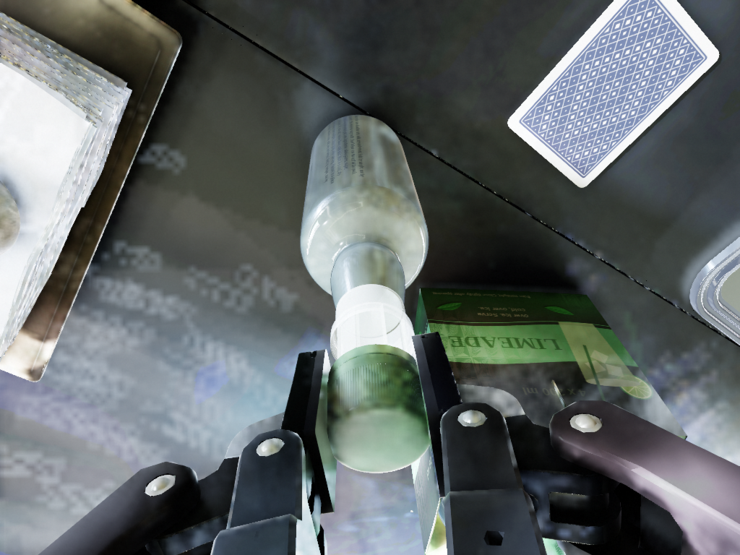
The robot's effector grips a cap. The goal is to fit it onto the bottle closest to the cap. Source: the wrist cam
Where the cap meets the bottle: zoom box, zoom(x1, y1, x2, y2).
zoom(310, 320, 470, 480)
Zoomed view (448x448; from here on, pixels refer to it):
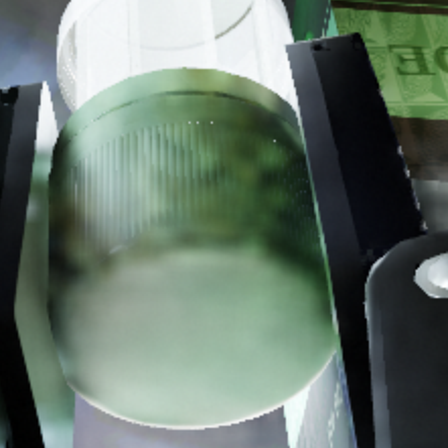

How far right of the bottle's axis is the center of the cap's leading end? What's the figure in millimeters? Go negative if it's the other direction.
-0.2

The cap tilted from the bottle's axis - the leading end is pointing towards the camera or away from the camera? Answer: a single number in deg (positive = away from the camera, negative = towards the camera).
1

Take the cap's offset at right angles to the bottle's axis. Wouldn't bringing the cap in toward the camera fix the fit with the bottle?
Yes

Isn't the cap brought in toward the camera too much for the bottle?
No

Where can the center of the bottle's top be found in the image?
[182, 142]

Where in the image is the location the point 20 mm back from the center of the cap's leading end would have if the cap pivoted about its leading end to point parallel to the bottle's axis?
[197, 342]

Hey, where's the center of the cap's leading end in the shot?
[182, 166]

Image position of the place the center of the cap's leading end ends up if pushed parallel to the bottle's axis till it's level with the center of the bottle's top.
[181, 156]
